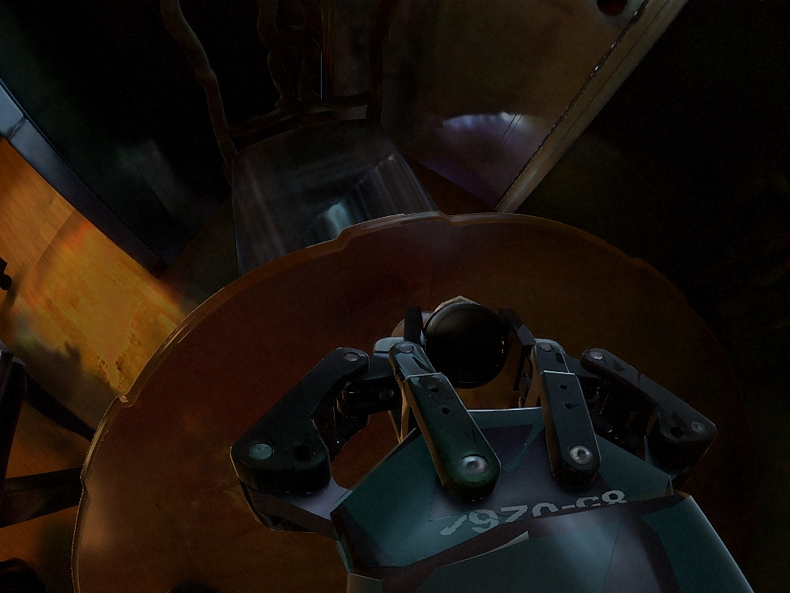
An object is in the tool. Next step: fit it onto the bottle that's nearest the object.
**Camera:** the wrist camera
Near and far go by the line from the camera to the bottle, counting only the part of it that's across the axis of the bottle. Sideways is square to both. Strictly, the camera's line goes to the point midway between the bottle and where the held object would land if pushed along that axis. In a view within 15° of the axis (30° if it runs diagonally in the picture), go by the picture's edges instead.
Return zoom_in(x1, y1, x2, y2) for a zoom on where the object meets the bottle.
zoom_in(330, 250, 540, 460)
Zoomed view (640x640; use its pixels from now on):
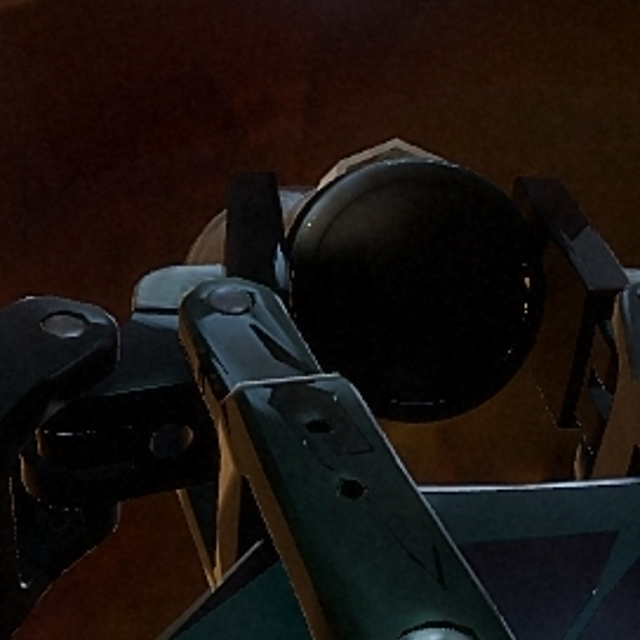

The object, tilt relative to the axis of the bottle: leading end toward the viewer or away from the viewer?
Away

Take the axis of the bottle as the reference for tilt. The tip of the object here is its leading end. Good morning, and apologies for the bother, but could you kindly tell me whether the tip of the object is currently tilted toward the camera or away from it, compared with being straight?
Away

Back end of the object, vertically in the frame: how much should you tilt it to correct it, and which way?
8.7°, up

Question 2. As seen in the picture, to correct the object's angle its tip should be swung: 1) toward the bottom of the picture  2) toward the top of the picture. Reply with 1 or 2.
1

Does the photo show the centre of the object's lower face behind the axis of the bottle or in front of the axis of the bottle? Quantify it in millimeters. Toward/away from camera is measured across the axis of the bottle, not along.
In front, 17.9 mm

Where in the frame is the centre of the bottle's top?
(401, 219)

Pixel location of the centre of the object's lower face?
(395, 280)

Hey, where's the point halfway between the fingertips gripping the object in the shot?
(386, 231)

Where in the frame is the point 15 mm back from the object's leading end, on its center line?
(417, 290)

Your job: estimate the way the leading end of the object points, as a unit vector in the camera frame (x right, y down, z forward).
[-0.02, 0.04, 1.00]

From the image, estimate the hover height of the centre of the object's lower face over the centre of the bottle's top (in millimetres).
28.4 mm

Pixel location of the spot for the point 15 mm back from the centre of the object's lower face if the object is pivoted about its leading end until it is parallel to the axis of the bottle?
(430, 261)

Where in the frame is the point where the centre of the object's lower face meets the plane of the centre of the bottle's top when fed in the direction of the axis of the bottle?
(342, 309)
